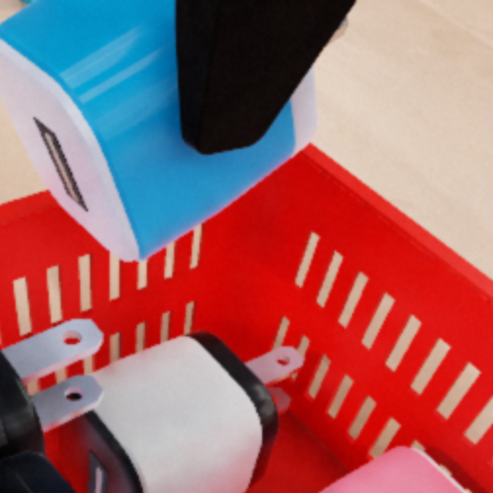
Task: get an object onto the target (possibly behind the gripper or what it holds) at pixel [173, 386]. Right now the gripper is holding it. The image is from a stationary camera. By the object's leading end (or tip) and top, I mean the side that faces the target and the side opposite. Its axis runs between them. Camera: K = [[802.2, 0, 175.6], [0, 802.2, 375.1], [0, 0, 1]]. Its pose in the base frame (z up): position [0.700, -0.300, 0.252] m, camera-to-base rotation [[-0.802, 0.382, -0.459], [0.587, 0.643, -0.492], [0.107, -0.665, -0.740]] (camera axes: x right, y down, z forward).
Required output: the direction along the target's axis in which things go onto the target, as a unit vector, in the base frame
[0.00, 0.00, -1.00]
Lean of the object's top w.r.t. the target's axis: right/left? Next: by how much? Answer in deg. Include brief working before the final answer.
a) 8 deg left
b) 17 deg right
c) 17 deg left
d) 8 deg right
Leading end at (178, 181)
20 mm back along its center line: (149, 66)
If it were straight, that would be at (194, 57)
The difference has a component of 43.7 px left
At about 7.39 px/mm, that's 43.7 / 7.39 = 5.9 mm
Its top leans asin(5.9 / 20) = 17° that way, so its leading end points right
Final answer: c
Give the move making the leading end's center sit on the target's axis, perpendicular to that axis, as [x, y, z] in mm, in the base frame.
[3.8, 10.4, 0.0]
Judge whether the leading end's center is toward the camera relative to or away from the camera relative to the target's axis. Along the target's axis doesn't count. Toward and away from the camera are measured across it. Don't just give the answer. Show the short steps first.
Leading end at (178, 181), target at (173, 386)
Gap along the axis ≈ 35.9 mm
Pushed straight on, it lands at (157, 343)
Its miss has a component of 40.9 px away from the camera
Scale that way ≈ 3.99 px/mm
Offset = 40.9 / 3.99 = 10.3 mm
Final answer: Away
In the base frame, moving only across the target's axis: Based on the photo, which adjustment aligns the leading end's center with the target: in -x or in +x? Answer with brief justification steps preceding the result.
Move right ≈ 4.1 mm, along [-0.75, 0.67, 0.00]
Move away from the camera ≈ -10.2 mm, along [-0.67, -0.75, 0.00]
x: 4.1 × -0.75 + -10.2 × -0.67 = 3.8 mm
Final answer: +x
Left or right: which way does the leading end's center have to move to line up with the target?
Right
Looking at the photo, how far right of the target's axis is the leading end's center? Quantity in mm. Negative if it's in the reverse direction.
-4.1
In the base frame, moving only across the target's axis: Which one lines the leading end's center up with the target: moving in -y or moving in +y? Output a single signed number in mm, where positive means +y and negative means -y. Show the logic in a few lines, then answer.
Move right ≈ 4.1 mm, along [-0.75, 0.67, 0.00]
Move away from the camera ≈ -10.2 mm, along [-0.67, -0.75, 0.00]
y: 4.1 × 0.67 + -10.2 × -0.75 = 10.4 mm
Final answer: 10.4
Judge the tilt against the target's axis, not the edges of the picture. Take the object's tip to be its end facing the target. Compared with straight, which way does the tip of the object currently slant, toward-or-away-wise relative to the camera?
Away from the camera
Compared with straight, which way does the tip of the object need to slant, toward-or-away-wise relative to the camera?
Toward the camera
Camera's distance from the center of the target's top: 14.4 cm
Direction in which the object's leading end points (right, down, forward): [0.20, 0.59, 0.78]
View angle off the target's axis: 41 deg
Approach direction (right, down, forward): [-0.11, 0.66, 0.74]
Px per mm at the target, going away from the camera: 4.2
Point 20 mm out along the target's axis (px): (187, 305)
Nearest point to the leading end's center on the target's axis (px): (199, 225)
